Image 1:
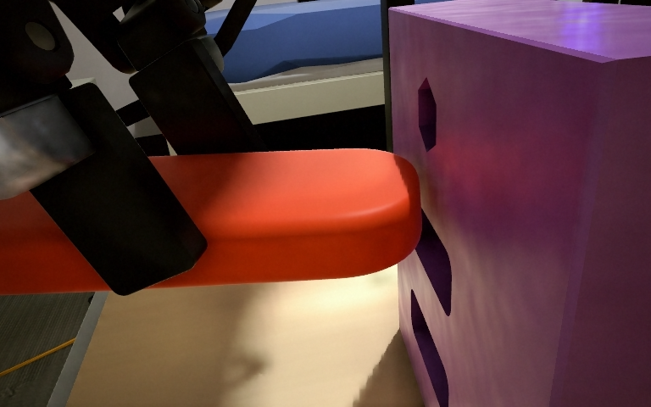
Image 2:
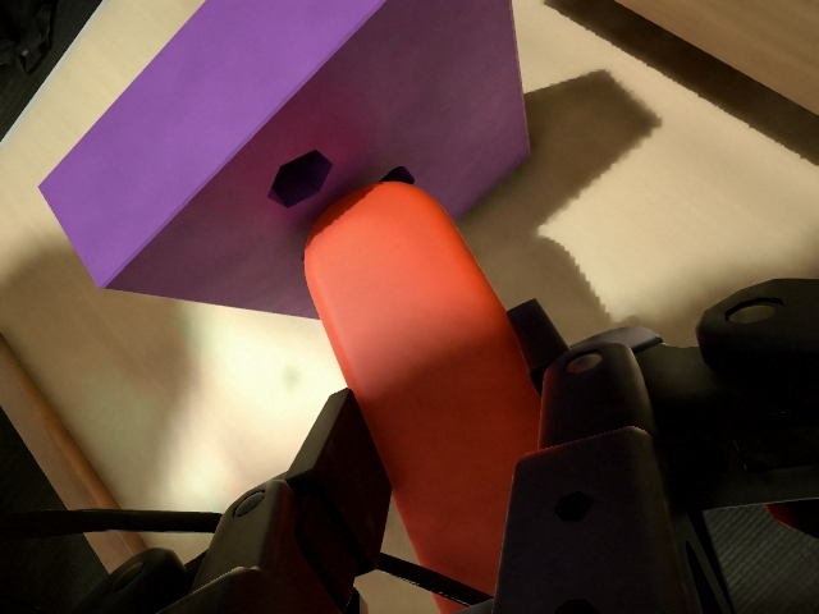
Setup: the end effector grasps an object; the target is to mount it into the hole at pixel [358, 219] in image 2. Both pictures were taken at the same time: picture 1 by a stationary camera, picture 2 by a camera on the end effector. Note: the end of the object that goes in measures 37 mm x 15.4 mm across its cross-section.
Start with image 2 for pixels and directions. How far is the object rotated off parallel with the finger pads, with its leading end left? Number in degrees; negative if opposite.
2.7
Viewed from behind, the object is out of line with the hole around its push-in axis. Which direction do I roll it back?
Counterclockwise
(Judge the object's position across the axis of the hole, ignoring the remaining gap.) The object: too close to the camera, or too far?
Too close
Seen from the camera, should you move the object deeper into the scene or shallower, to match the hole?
Deeper
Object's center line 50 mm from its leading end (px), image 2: (444, 383)
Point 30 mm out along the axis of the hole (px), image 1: (304, 261)
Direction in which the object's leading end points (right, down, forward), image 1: [0.98, -0.05, -0.19]
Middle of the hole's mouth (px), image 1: (426, 246)
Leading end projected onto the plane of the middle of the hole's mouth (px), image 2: (348, 195)
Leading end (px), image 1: (421, 203)
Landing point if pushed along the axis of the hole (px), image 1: (431, 202)
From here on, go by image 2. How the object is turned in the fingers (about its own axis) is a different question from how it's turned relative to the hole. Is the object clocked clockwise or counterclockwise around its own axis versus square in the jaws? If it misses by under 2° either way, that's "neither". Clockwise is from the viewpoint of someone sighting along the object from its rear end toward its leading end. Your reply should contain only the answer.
Clockwise
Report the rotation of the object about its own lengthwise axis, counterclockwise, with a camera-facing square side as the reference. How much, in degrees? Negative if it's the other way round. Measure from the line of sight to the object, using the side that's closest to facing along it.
8.4
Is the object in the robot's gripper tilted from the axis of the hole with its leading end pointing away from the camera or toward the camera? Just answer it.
Toward
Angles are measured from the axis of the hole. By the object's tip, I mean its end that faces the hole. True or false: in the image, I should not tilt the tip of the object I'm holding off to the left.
False
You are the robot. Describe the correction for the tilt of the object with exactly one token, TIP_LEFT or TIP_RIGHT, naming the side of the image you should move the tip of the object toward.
TIP_LEFT
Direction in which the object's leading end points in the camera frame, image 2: [-0.44, -0.88, 0.18]
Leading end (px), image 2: (354, 201)
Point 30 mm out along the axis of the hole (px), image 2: (424, 300)
